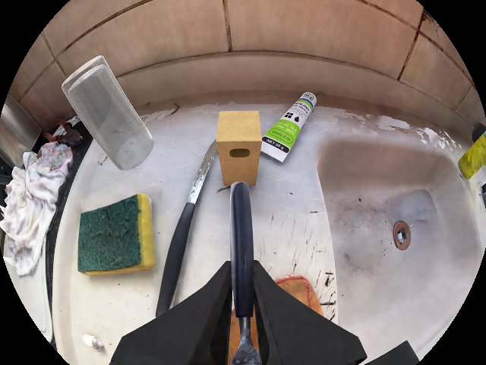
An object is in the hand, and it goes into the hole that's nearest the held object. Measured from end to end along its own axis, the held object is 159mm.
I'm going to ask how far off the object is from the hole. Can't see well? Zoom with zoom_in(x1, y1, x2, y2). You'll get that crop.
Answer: zoom_in(170, 140, 320, 290)
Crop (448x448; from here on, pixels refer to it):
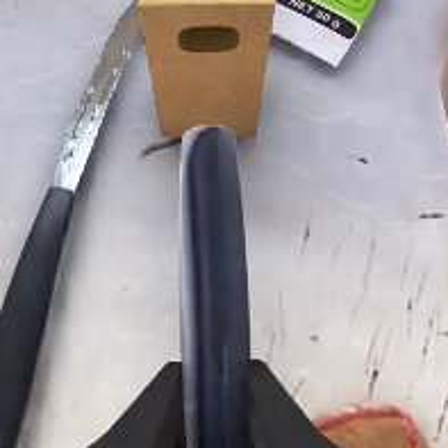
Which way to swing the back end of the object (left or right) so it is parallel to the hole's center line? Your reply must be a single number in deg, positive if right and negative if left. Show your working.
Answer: Leading end at (208, 129)
50 mm back along its center line: (215, 348)
If it were straight, that would be at (211, 349)
The difference has a component of 3.6 px right
At about 5.04 px/mm, that's 3.6 / 5.04 = 0.7 mm
Its back end leans asin(0.7 / 50) = 1° that way, so its leading end points left
So: -1
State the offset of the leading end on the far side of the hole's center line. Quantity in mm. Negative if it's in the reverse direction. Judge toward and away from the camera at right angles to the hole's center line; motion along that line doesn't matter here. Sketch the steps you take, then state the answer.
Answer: Leading end at (208, 129), hole at (208, 39)
Gap along the axis ≈ 25.0 mm
Pushed straight in, it lands at (207, 44)
Its miss has a component of 4.5 px away from the camera
Scale that way ≈ 2.39 px/mm
Offset = 4.5 / 2.39 = 1.9 mm
So: 1.9
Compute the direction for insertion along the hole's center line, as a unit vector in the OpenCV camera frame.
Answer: [-0.02, -0.88, 0.48]
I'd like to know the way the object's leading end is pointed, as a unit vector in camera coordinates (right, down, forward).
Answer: [-0.03, -0.87, 0.49]
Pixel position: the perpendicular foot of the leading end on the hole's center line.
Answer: (209, 125)
